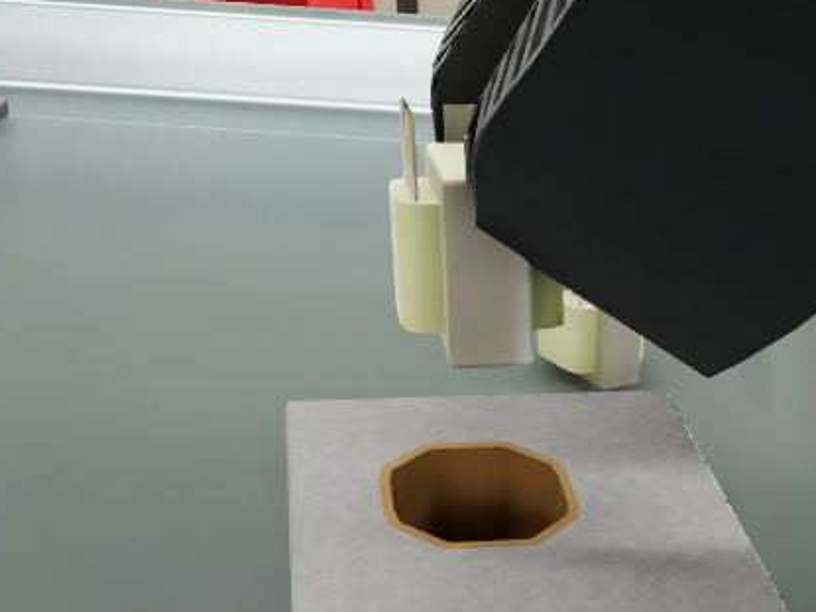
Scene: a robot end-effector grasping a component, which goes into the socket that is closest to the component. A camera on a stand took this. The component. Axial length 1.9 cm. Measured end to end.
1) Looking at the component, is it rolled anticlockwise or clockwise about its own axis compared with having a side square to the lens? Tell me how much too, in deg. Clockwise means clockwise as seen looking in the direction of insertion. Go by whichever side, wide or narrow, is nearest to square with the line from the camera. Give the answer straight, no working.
Anticlockwise, 5.7°
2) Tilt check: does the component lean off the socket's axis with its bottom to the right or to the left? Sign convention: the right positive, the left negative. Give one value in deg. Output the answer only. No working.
+1.3
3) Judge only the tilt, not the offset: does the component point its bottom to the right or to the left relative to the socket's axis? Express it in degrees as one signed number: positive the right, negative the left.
+1.3
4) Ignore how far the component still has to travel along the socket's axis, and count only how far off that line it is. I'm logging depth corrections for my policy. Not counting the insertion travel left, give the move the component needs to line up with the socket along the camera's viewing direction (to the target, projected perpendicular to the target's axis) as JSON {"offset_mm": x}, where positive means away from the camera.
{"offset_mm": 1.5}
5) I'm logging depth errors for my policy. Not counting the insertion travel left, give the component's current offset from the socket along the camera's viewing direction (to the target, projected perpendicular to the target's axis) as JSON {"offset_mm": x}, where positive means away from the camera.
{"offset_mm": -1.5}
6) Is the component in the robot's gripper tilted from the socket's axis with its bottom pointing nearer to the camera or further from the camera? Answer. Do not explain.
Nearer
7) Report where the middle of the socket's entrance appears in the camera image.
(477, 491)
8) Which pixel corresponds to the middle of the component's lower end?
(480, 340)
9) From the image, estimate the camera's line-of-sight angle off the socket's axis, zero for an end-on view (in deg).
65.0°
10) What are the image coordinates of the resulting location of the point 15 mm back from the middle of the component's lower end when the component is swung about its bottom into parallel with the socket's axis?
(477, 157)
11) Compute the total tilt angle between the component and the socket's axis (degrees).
5.1°
